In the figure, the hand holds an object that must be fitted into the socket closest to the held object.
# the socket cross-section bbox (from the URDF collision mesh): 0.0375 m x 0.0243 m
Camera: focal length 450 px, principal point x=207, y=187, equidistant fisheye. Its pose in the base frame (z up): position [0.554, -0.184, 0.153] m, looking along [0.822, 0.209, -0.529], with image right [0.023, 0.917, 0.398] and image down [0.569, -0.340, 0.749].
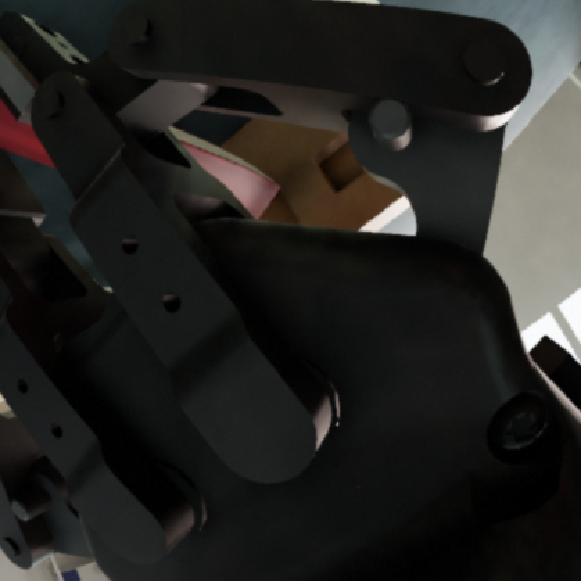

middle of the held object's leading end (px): x=248, y=203
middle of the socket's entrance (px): x=260, y=225
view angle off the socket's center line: 30°
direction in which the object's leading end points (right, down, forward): [0.55, 0.23, 0.80]
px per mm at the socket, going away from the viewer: 1.7
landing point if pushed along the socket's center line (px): x=267, y=212
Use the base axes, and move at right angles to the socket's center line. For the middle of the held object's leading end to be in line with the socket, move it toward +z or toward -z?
+z
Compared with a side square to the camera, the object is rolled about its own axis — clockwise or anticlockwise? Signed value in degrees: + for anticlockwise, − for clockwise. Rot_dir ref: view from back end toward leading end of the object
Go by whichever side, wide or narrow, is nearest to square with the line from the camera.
-15
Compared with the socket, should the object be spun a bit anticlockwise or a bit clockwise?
clockwise
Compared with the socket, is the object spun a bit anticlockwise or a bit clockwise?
anticlockwise
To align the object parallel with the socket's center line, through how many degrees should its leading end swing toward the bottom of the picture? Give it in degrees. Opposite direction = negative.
0
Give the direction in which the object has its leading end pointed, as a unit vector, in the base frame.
[0.80, 0.59, -0.03]
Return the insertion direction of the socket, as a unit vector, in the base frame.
[0.80, 0.60, 0.00]
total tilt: 2°
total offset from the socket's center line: 7.6 mm
